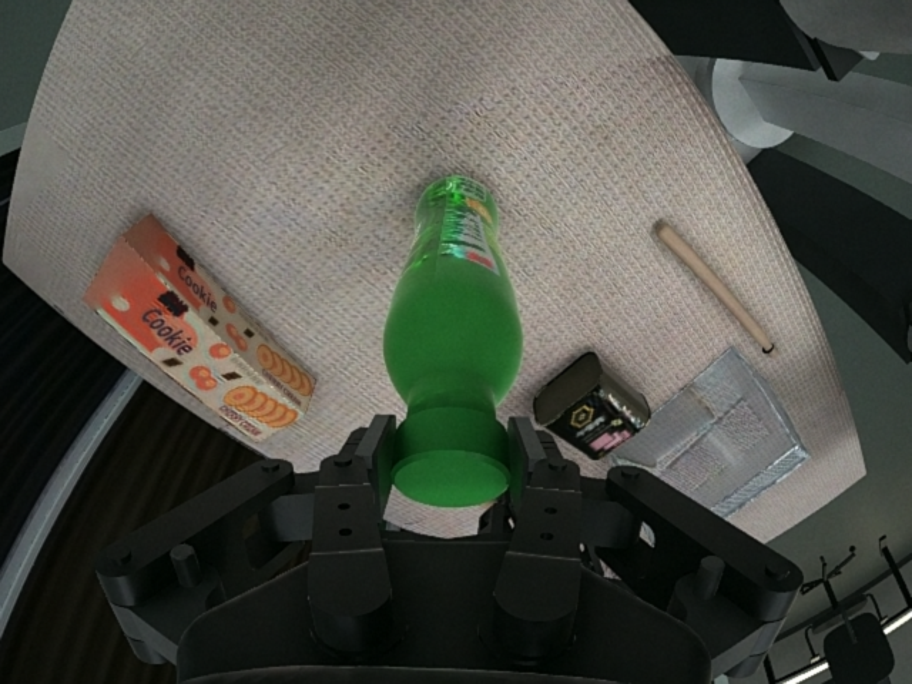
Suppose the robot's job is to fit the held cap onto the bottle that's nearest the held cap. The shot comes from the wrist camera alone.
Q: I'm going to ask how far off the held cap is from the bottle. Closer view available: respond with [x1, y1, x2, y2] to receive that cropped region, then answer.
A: [360, 320, 550, 510]
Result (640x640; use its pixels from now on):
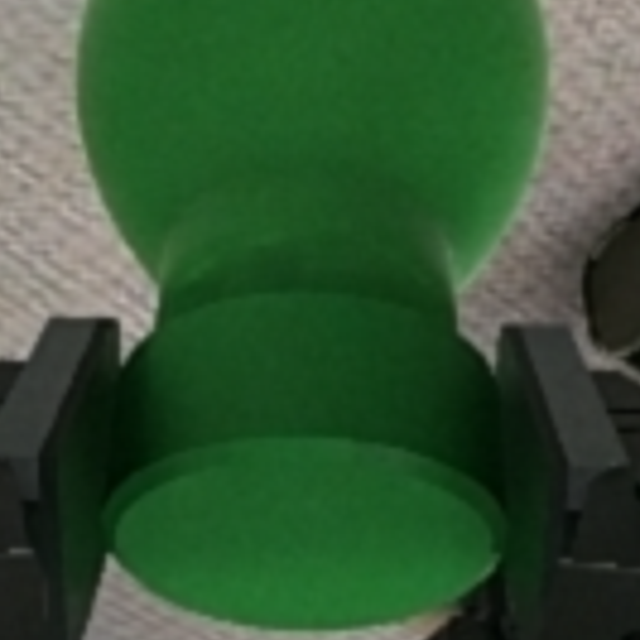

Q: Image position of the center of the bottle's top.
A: (305, 357)

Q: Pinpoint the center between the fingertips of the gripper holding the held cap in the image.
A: (307, 430)

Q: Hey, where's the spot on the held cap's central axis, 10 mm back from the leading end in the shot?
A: (305, 489)

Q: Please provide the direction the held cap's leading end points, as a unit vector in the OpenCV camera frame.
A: [0.02, -0.71, 0.71]

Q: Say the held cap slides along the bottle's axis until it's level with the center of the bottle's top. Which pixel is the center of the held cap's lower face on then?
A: (309, 336)

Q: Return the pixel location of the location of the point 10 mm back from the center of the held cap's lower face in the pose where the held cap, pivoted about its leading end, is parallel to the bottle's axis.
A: (305, 479)

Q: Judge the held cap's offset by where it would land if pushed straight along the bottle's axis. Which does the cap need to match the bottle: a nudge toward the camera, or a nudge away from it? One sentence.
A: It needs a nudge away from the camera.

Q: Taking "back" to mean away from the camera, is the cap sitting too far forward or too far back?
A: too far forward

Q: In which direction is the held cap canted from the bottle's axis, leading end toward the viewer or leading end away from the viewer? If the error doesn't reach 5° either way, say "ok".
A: Toward

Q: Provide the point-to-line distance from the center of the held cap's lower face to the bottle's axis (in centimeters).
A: 0.3

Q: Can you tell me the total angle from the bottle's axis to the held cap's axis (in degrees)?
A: 10
